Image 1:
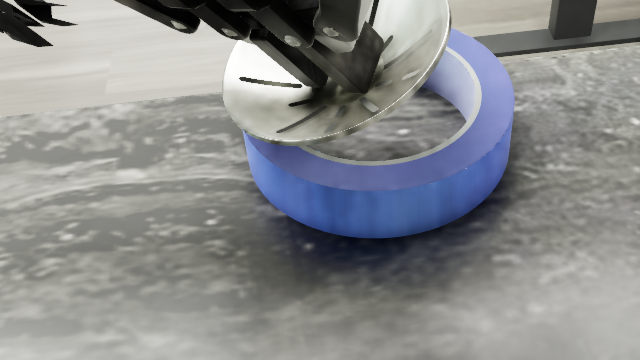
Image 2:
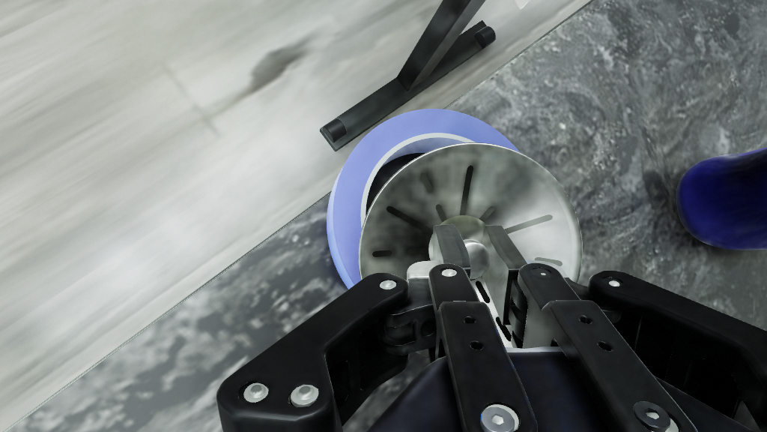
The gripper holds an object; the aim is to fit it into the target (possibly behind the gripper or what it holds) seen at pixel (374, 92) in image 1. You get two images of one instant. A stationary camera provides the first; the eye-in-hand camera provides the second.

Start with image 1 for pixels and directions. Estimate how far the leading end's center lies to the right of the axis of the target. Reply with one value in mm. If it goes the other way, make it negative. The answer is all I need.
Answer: -9.1
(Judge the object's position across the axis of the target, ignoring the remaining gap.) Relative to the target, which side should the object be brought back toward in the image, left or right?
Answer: Right
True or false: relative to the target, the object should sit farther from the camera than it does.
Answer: True
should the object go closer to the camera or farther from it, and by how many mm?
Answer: farther from the camera, 11.9 mm
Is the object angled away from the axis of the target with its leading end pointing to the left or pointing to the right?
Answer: right
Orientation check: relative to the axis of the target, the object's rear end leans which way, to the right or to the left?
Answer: left
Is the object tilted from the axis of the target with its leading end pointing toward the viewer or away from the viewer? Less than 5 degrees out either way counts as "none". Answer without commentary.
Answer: away
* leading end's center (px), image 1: [349, 78]
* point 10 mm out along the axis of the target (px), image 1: [373, 71]
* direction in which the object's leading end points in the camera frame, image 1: [0.40, 0.57, 0.72]
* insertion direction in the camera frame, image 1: [0.08, 0.70, 0.71]
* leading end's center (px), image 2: [461, 248]
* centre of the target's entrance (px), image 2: [447, 218]
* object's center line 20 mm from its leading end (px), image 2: [473, 258]
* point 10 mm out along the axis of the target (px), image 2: [456, 214]
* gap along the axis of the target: 16.9 mm
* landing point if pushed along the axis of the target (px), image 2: [446, 250]
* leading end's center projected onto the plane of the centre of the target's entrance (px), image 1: [351, 113]
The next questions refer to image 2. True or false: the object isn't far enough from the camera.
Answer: True
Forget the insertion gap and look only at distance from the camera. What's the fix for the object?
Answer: Move it away from the camera.
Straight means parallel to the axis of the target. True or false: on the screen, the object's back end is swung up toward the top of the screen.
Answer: False
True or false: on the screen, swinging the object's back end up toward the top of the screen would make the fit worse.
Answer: False
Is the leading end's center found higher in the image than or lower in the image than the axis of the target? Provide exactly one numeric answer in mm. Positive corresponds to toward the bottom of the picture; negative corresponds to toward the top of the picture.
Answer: 14.2
